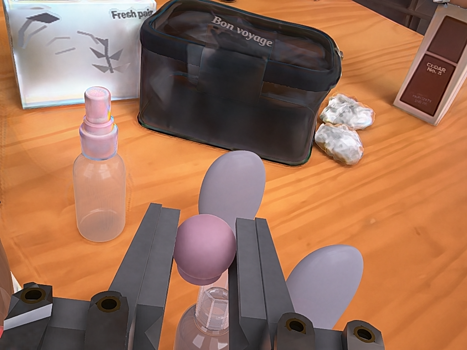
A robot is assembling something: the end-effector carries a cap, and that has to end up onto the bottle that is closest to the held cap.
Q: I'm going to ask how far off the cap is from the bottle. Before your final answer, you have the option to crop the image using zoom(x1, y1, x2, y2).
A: zoom(120, 180, 280, 340)
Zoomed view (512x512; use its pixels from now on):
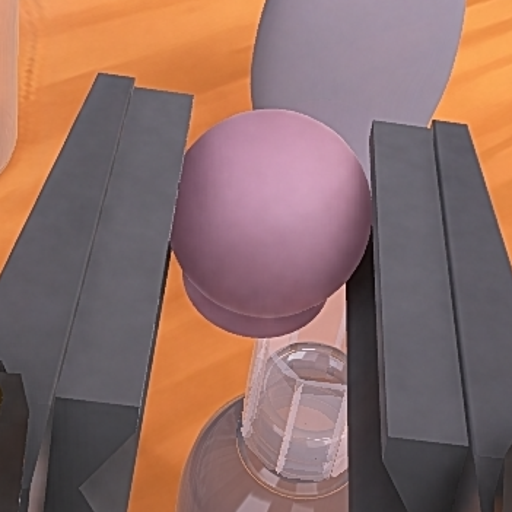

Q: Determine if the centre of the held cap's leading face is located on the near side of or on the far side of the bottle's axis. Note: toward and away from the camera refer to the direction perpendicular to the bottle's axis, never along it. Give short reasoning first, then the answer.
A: Lower end at (256,276), bottle at (327,333)
Gap along the axis ≈ 4.6 mm
Pushed straight on, it lands at (252,297)
Its miss has a component of 18.6 px to the far side
Scale that way ≈ 6.3 px/mm
Offset = 18.6 / 6.3 = 3.0 mm
Answer: Far side
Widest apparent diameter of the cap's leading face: 149 px
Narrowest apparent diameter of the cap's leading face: 120 px
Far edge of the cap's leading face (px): (270,219)
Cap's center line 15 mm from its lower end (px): (271,201)
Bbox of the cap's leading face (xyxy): [181, 217, 329, 339]
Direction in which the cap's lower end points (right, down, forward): [-0.17, 0.74, 0.65]
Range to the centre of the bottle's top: 18.9 cm
